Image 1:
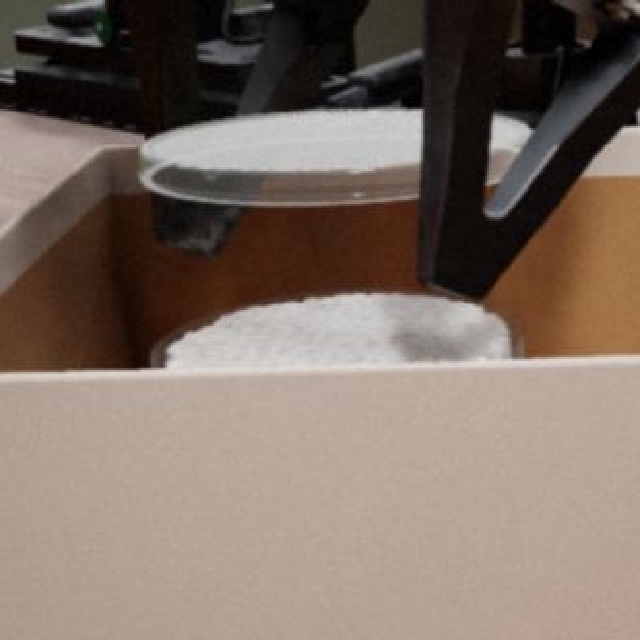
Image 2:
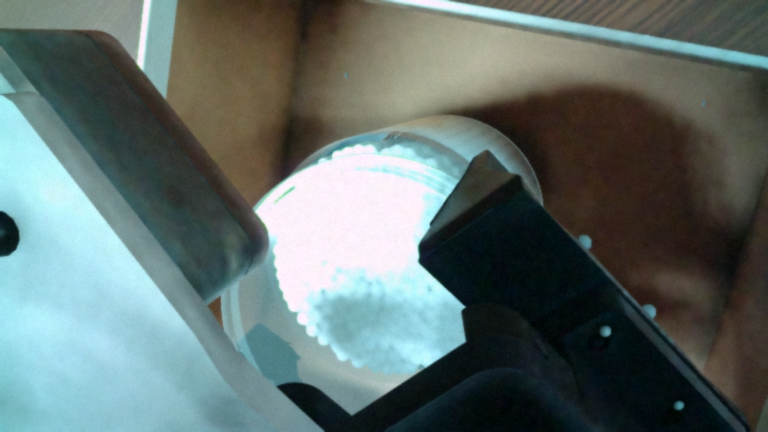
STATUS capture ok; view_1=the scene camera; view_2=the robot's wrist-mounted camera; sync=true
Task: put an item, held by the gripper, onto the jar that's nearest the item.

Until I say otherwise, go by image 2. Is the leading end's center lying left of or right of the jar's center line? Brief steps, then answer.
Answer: Leading end at [376, 313], jar at [380, 262]
Gap along the axis ≈ 33.6 mm
Pushed straight on, it lands at [414, 277]
Its miss has a component of 34.2 px right
Scale that way ≈ 3.27 px/mm
Offset = 34.2 / 3.27 = 10.5 mm
So: right
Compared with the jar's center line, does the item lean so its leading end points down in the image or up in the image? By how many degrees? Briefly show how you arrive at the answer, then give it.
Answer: Leading end at [376, 313]
10 mm back along its center line: [364, 327]
If it were straight, that would be at [362, 326]
The difference has a component of 1.0 px down in the image
At about 4.0 px/mm, that's 1.0 / 4.0 = 0.2 mm
Its back end leans asin(0.2 / 10) = 1° that way, so its leading end points up in the image
So: up, 1°
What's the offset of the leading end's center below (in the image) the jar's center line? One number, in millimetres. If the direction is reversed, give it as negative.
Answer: +3.5
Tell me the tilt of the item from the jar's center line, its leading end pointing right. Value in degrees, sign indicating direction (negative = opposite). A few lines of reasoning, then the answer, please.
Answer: Leading end at [376, 313]
10 mm back along its center line: [364, 327]
If it were straight, that would be at [362, 326]
The difference has a component of 1.9 px right
At about 3.98 px/mm, that's 1.9 / 3.98 = 0.5 mm
Its back end leans asin(0.5 / 10) = 3° that way, so its leading end points left
So: -3
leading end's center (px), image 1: [339, 167]
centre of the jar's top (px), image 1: [338, 340]
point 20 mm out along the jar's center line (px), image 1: [330, 246]
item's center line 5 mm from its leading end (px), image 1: [338, 143]
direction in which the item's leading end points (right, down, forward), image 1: [0.02, 0.97, 0.26]
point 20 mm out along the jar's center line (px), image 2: [356, 281]
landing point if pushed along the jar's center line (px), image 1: [352, 324]
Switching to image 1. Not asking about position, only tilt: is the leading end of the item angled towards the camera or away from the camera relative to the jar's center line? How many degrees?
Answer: towards, 3°
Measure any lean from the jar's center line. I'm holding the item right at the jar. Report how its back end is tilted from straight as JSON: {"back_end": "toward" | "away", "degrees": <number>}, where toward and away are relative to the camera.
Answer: {"back_end": "away", "degrees": 3}
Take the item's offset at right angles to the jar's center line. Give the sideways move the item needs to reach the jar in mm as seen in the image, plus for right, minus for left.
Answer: -3.3 mm
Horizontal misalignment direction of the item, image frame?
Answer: right
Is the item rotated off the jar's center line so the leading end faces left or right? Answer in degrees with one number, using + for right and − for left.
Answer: -1
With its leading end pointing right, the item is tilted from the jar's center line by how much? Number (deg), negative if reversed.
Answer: -1
